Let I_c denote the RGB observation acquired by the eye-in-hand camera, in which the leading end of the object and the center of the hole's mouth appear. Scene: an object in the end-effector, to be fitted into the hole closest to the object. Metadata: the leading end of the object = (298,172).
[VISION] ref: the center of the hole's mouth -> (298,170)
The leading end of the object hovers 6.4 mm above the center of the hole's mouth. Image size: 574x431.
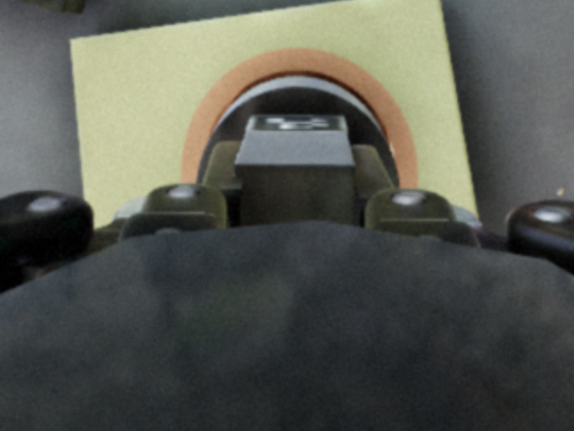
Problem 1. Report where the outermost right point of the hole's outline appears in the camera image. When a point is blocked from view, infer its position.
(395,171)
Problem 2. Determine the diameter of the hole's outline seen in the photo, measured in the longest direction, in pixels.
205 px
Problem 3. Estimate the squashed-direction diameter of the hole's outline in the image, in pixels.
191 px
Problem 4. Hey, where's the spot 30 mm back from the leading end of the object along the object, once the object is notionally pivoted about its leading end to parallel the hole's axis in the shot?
(291,197)
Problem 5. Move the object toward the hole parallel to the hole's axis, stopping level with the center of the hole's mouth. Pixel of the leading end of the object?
(299,168)
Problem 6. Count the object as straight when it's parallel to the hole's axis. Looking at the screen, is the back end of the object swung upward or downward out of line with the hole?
downward
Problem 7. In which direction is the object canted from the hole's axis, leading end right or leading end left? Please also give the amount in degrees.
left, 2 degrees
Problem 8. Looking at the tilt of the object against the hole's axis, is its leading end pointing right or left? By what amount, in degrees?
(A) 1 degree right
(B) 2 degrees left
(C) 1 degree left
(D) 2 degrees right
B
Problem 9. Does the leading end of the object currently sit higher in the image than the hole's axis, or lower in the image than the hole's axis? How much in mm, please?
higher, 0.4 mm
